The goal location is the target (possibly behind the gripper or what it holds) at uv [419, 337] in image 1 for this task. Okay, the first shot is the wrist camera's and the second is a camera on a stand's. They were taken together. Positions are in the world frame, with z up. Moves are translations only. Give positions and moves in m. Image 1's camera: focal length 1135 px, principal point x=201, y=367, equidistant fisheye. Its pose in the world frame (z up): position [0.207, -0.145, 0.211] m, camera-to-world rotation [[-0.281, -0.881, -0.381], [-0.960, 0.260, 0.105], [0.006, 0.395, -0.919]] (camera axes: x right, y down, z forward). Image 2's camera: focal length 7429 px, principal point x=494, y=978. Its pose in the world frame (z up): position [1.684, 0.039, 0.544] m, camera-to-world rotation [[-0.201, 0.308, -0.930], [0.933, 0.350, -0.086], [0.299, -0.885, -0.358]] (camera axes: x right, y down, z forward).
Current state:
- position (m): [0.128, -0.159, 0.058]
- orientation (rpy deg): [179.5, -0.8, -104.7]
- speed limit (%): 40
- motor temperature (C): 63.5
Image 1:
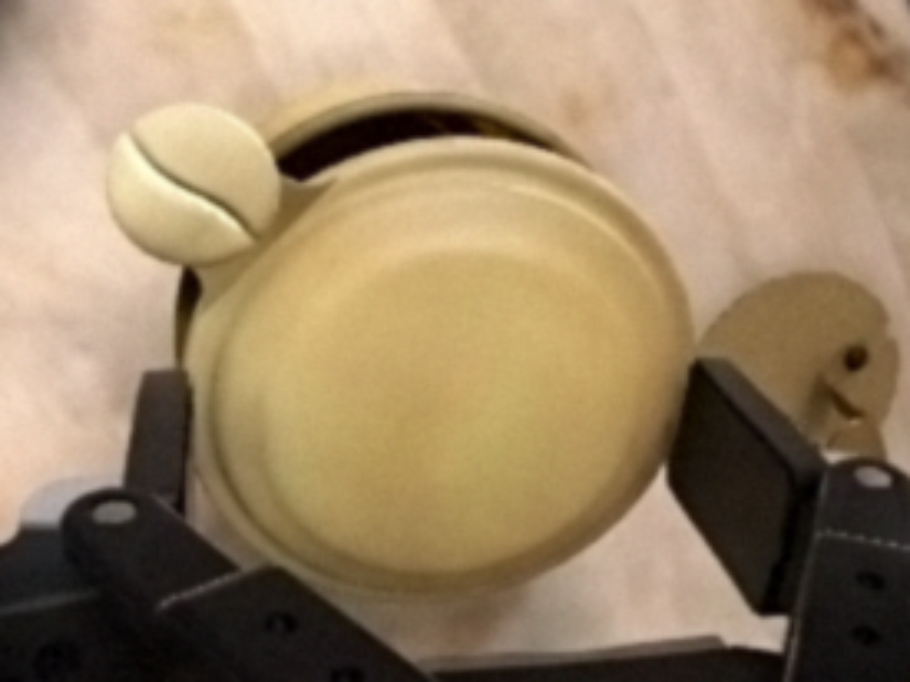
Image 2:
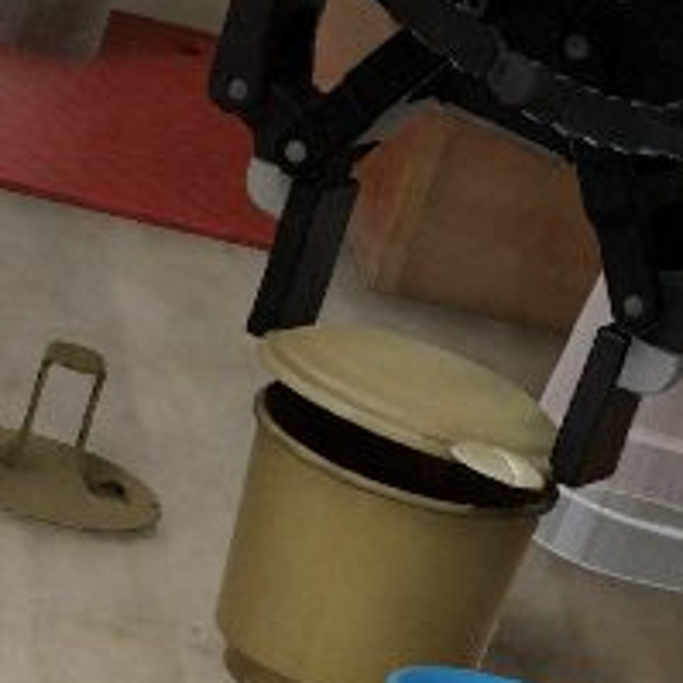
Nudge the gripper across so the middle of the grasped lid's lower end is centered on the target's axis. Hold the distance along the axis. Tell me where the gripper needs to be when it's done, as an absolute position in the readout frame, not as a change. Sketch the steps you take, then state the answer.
Now at [0.128, -0.159, 0.058]
Move by [0.006, 0.001, 0.000]
x: 0.128 + 0.006 = 0.134
y: -0.159 + 0.001 = -0.158
z: 0.058 + 0.000 = 0.058
So: [0.134, -0.158, 0.058]
